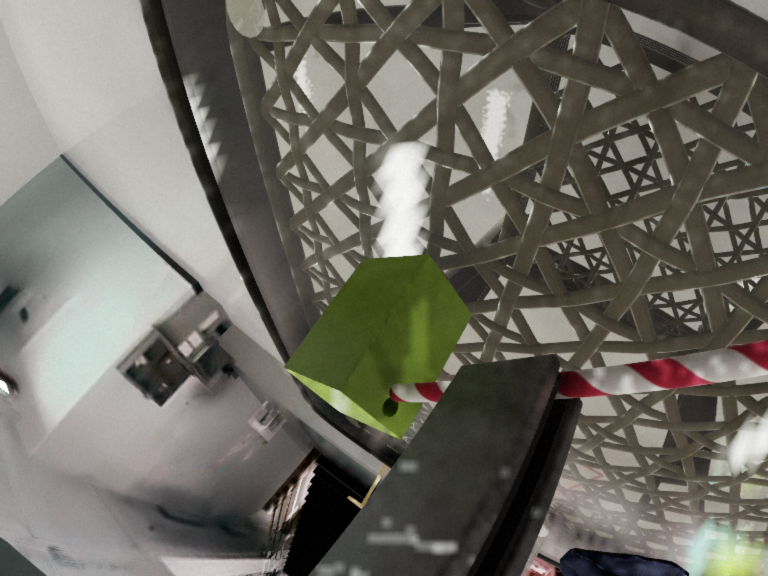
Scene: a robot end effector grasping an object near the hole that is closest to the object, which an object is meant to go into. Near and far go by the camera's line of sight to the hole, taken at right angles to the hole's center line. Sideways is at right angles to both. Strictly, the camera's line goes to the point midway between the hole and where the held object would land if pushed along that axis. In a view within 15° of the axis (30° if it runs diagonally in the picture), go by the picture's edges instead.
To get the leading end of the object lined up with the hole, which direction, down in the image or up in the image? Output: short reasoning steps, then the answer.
Leading end at (396, 392), hole at (390, 407)
Gap along the axis ≈ 1.7 mm
Pushed straight in, it lands at (393, 391)
Its miss has a component of 15.5 px up in the image
Scale that way ≈ 2.75 px/mm
Offset = 15.5 / 2.75 = 5.6 mm
So: down

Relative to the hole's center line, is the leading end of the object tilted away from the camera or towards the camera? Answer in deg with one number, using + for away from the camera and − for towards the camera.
+8

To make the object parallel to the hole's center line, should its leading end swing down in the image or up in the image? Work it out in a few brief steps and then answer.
Leading end at (396, 392)
50 mm back along its center line: (513, 388)
If it were straight, that would be at (517, 427)
The difference has a component of 35.0 px up in the image
At about 3.7 px/mm, that's 35.0 / 3.7 = 9.5 mm
Its tail end leans asin(9.5 / 50) = 11° that way, so its leading end points down in the image
So: up
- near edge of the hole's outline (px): (383, 404)
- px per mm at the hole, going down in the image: 2.7
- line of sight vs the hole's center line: 44°
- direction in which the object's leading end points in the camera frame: [-0.59, 0.21, 0.78]
